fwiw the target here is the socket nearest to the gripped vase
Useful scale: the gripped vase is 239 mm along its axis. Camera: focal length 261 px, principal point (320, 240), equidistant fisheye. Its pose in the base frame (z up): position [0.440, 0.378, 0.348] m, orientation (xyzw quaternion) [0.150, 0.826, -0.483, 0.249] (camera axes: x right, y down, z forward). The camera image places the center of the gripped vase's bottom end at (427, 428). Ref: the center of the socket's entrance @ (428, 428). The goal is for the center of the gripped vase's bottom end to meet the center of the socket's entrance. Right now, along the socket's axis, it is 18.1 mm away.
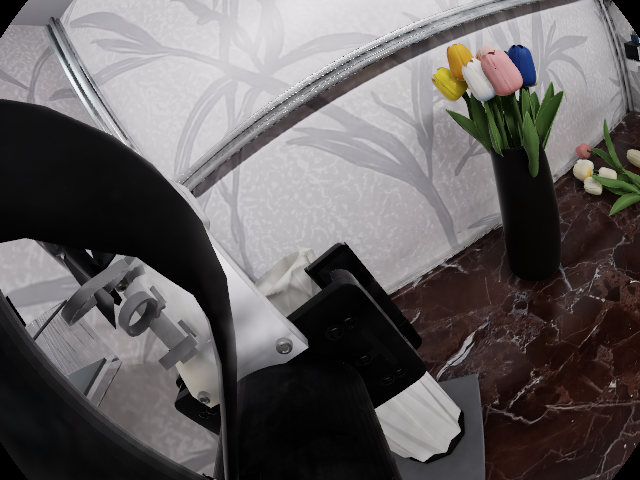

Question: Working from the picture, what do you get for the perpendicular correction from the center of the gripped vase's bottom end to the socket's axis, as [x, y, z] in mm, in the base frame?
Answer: [2.8, -4.9, 0.0]
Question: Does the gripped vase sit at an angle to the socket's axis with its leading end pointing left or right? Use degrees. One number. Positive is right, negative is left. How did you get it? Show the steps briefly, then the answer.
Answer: Leading end at (427, 428)
50 mm back along its center line: (407, 412)
If it were straight, that would be at (415, 419)
The difference has a component of 6.2 px left
At about 1.01 px/mm, that's 6.2 / 1.01 = 6.1 mm
Its rear end leans asin(6.1 / 50) = 7° that way, so its leading end points right
So: +7
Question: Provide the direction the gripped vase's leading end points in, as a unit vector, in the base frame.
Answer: [-0.12, 0.21, -0.97]
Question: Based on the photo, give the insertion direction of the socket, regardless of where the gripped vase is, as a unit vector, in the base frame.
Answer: [0.00, 0.00, -1.00]
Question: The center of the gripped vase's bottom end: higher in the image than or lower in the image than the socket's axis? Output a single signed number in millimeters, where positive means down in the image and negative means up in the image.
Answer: +4.9
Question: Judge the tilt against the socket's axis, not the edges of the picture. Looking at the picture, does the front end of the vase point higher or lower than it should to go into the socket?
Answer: lower
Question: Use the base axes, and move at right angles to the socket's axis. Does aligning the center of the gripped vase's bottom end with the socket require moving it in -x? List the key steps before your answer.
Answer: Move right ≈ -2.8 mm, along [-1.00, 0.01, 0.00]
Move down in the image ≈ -4.9 mm, along [0.01, 1.00, 0.00]
x: -2.8 × -1.0 + -4.9 × 0.01 = 2.8 mm
So: no
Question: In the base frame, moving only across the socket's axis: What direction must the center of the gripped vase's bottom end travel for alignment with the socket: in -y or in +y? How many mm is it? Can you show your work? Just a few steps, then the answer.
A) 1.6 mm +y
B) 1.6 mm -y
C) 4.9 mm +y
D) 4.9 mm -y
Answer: Move right ≈ -2.8 mm, along [-1.00, 0.01, 0.00]
Move down in the image ≈ -4.9 mm, along [0.01, 1.00, 0.00]
y: -2.8 × 0.01 + -4.9 × 1.0 = -4.9 mm
So: D
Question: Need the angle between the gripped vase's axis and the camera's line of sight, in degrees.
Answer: 33
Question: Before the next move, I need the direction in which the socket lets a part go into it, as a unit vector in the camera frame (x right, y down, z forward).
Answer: [0.56, 0.72, 0.41]
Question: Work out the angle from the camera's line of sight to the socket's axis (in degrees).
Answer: 19
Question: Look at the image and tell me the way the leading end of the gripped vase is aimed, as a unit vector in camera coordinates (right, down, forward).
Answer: [0.64, 0.74, 0.18]
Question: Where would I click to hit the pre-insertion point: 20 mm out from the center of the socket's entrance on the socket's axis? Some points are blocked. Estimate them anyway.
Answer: (424, 425)
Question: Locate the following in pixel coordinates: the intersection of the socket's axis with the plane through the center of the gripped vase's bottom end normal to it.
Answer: (424, 425)
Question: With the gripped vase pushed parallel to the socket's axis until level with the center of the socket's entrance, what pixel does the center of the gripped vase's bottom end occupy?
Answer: (431, 431)
